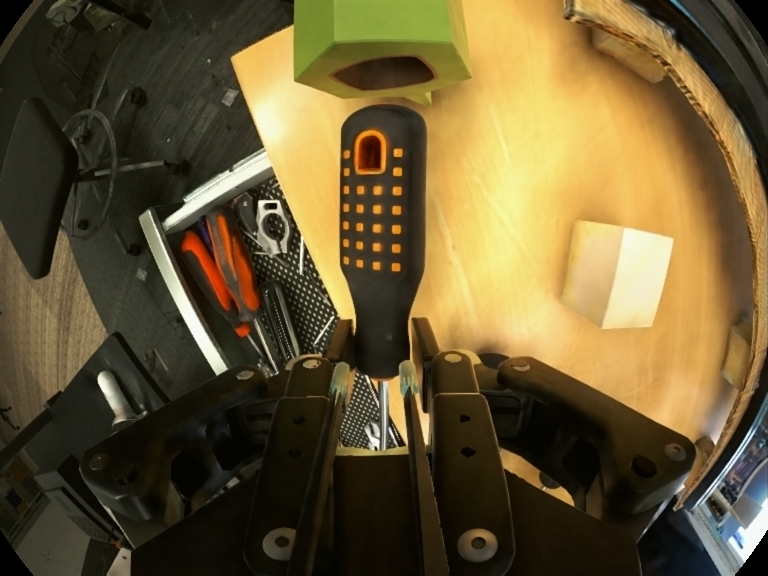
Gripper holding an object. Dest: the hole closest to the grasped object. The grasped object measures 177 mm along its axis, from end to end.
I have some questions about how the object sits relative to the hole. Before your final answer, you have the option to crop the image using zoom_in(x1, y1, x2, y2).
zoom_in(230, 0, 640, 410)
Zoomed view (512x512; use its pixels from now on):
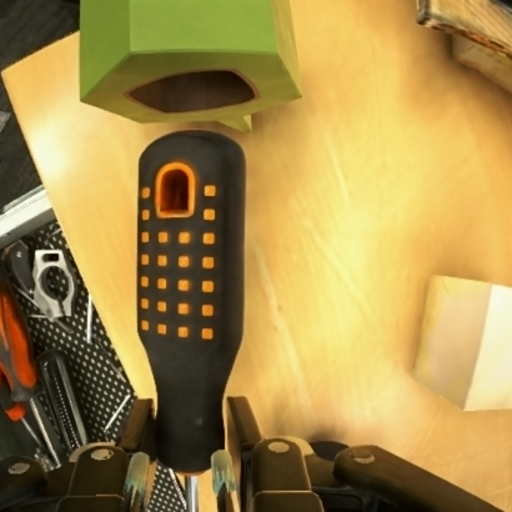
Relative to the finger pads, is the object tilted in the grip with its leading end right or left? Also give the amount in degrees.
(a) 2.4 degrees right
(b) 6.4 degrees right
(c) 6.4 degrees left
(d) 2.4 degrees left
a
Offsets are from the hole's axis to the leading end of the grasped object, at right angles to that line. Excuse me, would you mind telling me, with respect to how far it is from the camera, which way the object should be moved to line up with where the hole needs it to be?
Nearer the camera
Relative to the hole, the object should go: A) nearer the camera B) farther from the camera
A
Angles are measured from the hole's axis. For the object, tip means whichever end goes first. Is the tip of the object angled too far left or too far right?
Too far right
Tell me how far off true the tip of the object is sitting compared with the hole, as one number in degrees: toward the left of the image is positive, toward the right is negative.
-3.5°
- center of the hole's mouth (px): (193,94)
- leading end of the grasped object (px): (194,131)
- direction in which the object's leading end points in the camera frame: [0.01, -0.96, -0.28]
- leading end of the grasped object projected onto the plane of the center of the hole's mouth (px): (192,97)
